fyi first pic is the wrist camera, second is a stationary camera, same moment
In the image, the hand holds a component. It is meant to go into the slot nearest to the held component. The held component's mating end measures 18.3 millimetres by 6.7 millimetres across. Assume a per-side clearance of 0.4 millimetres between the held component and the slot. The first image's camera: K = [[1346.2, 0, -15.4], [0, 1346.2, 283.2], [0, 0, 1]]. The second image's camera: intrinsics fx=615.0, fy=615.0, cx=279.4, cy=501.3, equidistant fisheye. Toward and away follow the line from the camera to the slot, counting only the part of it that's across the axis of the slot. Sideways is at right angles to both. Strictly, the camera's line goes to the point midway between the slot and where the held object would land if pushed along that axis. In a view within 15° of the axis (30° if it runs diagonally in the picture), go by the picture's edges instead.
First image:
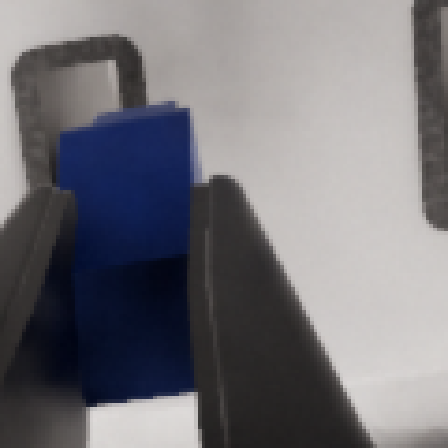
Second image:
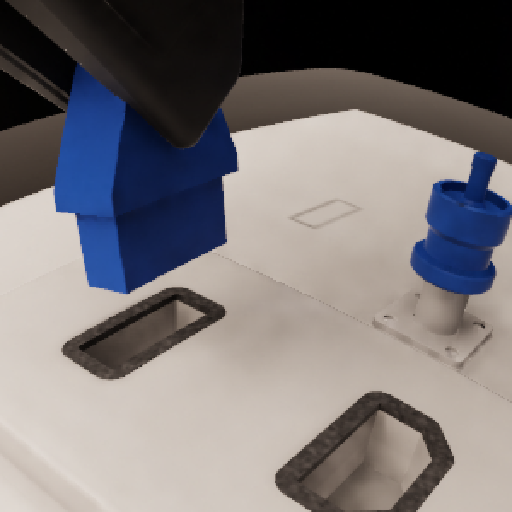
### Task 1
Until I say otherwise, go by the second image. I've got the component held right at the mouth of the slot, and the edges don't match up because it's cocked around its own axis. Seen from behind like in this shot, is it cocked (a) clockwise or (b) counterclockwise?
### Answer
b
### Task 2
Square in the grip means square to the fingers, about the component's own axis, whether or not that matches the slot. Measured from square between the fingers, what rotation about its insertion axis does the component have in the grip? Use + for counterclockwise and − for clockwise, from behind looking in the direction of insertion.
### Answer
7°
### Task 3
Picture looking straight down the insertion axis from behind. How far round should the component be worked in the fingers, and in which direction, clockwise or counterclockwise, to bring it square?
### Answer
7° clockwise
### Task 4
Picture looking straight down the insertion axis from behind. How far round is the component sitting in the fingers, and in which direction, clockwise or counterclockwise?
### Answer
7° counterclockwise
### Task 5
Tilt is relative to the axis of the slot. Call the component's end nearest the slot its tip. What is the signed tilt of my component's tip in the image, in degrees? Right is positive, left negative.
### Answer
7°
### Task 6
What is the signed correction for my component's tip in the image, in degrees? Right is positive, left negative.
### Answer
-7°
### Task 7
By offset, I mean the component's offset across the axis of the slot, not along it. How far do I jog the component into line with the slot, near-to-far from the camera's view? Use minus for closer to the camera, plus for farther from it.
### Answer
+3.9 mm
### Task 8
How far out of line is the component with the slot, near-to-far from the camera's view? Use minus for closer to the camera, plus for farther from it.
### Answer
-3.9 mm
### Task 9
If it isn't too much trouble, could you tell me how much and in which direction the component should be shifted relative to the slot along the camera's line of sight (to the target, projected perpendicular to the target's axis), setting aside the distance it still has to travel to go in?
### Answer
3.9 mm away from the camera
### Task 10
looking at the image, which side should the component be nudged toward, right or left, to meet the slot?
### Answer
left
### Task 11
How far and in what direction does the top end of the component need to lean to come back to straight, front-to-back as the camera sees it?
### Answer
8° toward the camera
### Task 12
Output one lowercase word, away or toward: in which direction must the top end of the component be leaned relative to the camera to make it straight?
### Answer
toward
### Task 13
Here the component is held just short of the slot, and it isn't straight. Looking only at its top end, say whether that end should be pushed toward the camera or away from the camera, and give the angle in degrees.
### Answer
Toward the camera, 8°
